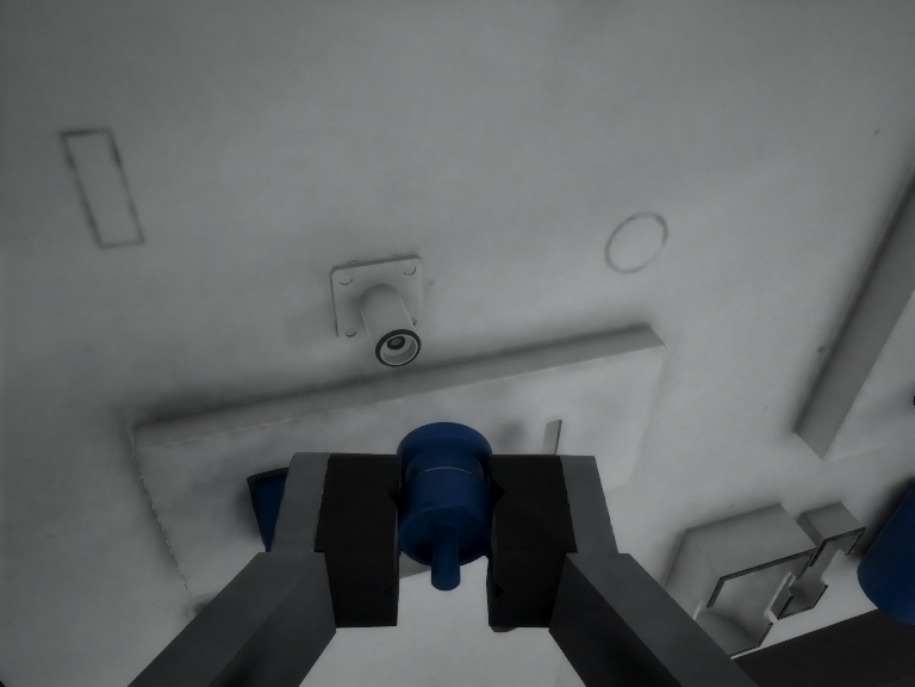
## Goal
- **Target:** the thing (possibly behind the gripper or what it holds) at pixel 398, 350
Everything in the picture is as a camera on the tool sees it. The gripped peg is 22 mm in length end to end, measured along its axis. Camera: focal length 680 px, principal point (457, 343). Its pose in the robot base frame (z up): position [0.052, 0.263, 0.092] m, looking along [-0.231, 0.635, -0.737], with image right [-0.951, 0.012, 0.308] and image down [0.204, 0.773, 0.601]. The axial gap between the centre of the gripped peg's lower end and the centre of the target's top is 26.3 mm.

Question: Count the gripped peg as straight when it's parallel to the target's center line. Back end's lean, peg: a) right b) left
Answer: b
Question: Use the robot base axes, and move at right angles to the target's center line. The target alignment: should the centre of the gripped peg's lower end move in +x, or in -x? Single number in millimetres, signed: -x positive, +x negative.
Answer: -0.4
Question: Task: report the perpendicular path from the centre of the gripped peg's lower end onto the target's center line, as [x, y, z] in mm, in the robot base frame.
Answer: [0.4, -0.1, 0.0]
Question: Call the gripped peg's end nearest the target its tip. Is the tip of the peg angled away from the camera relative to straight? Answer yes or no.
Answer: yes
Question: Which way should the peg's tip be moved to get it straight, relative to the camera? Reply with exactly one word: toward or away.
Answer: toward
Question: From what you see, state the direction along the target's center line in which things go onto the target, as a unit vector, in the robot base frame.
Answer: [0.00, 0.00, -1.00]
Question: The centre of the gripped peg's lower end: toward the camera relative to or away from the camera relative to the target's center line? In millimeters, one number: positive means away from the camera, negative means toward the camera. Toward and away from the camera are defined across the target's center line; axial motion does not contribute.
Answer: 0.2
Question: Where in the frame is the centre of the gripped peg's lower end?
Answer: (444, 456)
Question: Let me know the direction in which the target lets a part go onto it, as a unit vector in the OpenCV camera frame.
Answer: [-0.31, -0.60, 0.74]
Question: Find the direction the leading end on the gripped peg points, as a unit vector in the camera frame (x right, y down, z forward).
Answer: [-0.02, -0.57, 0.82]
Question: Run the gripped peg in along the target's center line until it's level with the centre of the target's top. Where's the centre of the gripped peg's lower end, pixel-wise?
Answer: (401, 350)
